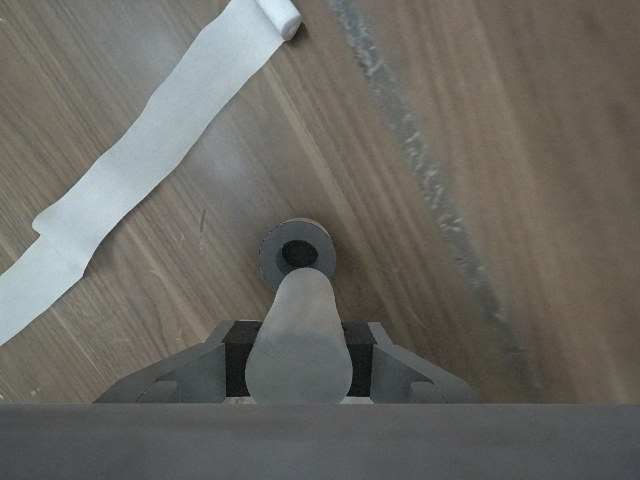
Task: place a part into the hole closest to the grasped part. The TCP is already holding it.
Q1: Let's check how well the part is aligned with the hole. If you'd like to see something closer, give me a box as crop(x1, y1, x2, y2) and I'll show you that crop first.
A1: crop(220, 210, 460, 450)
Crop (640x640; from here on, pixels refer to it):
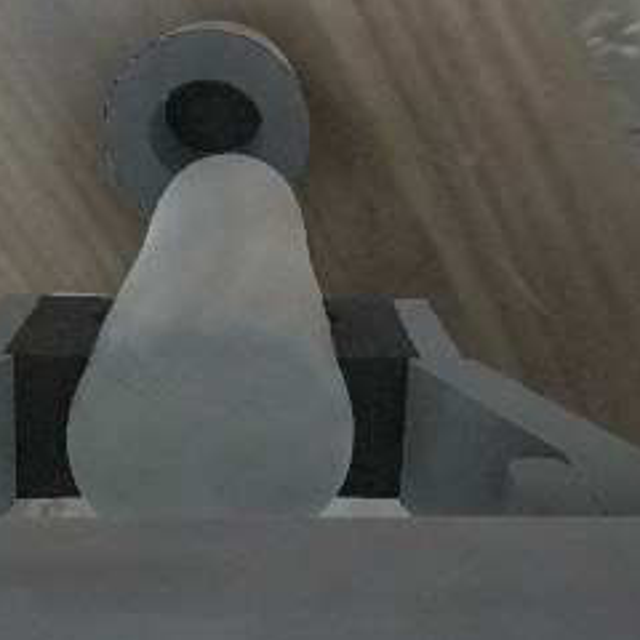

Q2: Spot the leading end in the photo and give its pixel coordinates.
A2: (229, 213)

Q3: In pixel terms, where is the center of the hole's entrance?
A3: (206, 132)

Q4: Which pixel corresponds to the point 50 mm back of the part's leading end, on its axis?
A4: (221, 315)

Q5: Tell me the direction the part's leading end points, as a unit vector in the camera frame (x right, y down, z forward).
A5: [-0.03, -0.10, 0.99]

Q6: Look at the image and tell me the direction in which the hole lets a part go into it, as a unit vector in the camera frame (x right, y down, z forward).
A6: [-0.02, -0.14, 0.99]

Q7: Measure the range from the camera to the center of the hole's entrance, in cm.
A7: 17.9 cm

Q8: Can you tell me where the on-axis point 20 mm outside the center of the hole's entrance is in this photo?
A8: (200, 150)

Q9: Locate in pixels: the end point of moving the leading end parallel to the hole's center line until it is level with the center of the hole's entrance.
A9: (234, 171)

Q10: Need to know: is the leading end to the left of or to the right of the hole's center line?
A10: Right

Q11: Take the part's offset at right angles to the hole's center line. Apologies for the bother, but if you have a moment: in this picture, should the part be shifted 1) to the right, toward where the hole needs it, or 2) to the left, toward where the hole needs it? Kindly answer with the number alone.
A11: 2

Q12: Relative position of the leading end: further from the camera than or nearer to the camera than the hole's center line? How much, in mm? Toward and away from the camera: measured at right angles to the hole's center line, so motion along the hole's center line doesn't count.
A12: Further, 9.5 mm

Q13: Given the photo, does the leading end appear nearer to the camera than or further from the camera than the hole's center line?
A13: Further

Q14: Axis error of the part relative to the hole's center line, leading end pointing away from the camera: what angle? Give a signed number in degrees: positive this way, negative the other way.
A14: 3

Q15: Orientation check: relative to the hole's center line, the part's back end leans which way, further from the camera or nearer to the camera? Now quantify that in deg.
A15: Nearer, 3°
